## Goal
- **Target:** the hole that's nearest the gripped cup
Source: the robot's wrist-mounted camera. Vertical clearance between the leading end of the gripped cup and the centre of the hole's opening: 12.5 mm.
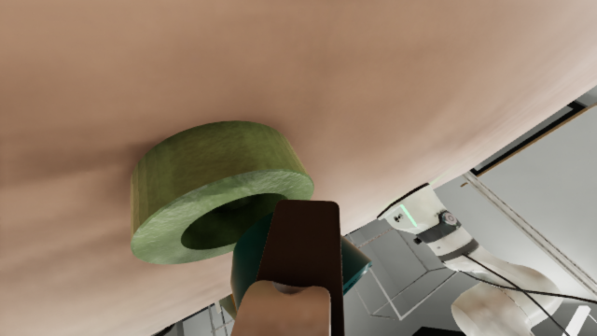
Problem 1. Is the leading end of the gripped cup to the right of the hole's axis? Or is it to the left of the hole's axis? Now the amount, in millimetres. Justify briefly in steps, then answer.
Leading end at x=270, y=235, hole at x=241, y=223
Gap along the axis ≈ 12.5 mm
Pushed straight in, it lands at x=262, y=216
Its miss has a component of 22.4 px to the right
Scale that way ≈ 1.78 px/mm
Offset = 22.4 / 1.78 = 12.6 mm
=> Right, 12.6 mm
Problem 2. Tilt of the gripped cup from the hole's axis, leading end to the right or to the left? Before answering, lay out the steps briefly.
Leading end at x=270, y=235
10 mm back along its center line: x=279, y=249
If it were straight, that would be at x=277, y=252
The difference has a component of 3.2 px to the right
At about 1.89 px/mm, that's 3.2 / 1.89 = 1.7 mm
Its back end leans asin(1.7 / 10) = 10° that way, so its leading end points to the left
=> Left
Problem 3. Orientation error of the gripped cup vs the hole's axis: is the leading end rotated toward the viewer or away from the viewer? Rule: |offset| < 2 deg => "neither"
Away
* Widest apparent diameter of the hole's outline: 115 px
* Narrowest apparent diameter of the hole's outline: 40 px
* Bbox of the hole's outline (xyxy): [181, 192, 289, 249]
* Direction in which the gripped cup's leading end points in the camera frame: [-0.59, -0.58, 0.56]
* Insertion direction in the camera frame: [-0.44, -0.76, 0.48]
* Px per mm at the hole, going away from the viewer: 0.6
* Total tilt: 14 deg
